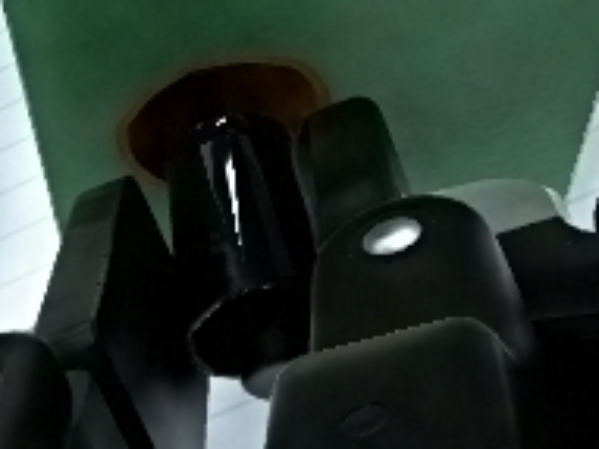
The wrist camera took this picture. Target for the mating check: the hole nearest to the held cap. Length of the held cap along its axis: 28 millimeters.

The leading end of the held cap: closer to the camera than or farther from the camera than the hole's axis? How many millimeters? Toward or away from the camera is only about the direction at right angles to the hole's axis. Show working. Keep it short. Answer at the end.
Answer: Leading end at (230, 155), hole at (224, 126)
Gap along the axis ≈ 2.1 mm
Pushed straight in, it lands at (226, 140)
Its miss has a component of 13.7 px farther from the camera
Scale that way ≈ 5.16 px/mm
Offset = 13.7 / 5.16 = 2.7 mm
Answer: Farther, 2.7 mm
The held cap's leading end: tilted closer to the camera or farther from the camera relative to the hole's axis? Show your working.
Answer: If it were straight, the held cap would be seen about 56° from end-on
It's seen about 52° from end-on
Its back end leans 56 - 52 = 4° closer to the camera, so its leading end points farther from the camera
Answer: Farther
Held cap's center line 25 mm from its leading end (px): (279, 352)
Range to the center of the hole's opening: 14.6 cm
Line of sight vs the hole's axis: 55 deg
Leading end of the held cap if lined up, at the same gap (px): (228, 141)
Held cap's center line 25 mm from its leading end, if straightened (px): (287, 359)
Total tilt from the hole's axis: 4 deg
